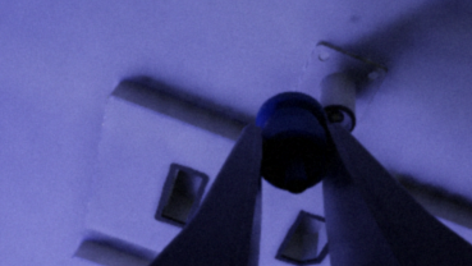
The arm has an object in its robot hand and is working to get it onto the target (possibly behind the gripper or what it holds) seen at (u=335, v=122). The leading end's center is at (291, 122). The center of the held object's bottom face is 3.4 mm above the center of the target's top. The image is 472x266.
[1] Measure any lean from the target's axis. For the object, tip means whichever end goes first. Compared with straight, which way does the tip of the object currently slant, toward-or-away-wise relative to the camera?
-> Away from the camera
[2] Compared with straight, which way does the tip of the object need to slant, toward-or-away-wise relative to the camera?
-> Toward the camera
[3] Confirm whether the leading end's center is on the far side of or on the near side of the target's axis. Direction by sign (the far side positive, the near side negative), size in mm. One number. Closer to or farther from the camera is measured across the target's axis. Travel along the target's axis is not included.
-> -1.1
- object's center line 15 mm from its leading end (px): (295, 164)
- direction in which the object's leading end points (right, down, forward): [-0.03, -0.54, 0.84]
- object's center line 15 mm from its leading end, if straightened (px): (282, 167)
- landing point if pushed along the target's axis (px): (292, 113)
